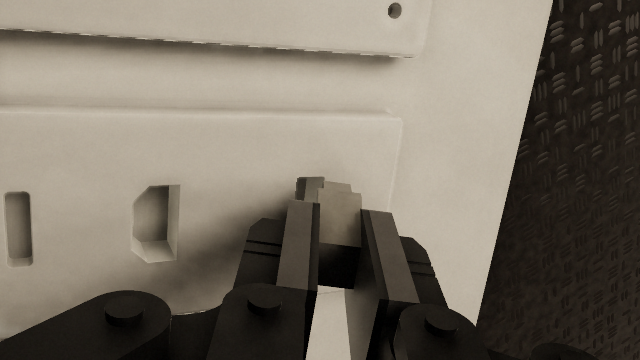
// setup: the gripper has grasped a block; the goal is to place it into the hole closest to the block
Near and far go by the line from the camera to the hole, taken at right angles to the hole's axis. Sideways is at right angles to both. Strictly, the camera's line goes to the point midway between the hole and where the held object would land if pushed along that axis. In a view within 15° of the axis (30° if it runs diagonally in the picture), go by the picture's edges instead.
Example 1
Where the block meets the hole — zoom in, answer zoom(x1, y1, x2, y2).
zoom(270, 120, 500, 350)
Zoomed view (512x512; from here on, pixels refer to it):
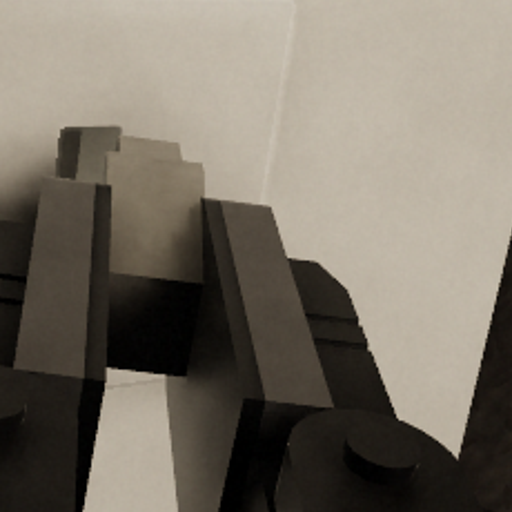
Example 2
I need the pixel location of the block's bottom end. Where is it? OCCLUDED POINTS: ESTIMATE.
(136, 216)
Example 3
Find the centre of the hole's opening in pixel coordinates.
(82, 208)
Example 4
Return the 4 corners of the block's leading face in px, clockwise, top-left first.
(117, 134), (179, 142), (153, 294), (93, 287)
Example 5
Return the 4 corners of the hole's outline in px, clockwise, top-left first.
(60, 128), (122, 126), (102, 283), (42, 288)
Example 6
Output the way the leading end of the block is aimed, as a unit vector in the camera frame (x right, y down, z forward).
[-0.02, -0.33, 0.94]
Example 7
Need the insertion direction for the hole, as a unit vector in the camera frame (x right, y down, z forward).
[-0.43, -0.34, 0.84]
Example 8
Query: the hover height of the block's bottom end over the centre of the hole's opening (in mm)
5.9
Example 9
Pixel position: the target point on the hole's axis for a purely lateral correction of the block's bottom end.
(104, 229)
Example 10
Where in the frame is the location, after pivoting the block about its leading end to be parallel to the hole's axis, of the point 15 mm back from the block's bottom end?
(201, 274)
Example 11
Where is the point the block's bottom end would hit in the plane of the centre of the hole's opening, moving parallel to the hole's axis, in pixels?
(113, 196)
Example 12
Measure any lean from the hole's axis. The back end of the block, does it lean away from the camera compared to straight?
No
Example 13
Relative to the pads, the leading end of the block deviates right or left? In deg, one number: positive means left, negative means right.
0
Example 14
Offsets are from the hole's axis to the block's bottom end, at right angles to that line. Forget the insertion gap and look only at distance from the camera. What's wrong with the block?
Too far from the camera.
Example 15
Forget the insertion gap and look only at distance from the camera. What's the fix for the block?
Move it toward the camera.
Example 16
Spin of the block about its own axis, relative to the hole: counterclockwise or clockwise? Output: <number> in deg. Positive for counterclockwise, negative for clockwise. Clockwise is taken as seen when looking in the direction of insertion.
-1
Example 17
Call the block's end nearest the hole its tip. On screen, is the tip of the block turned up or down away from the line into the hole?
up
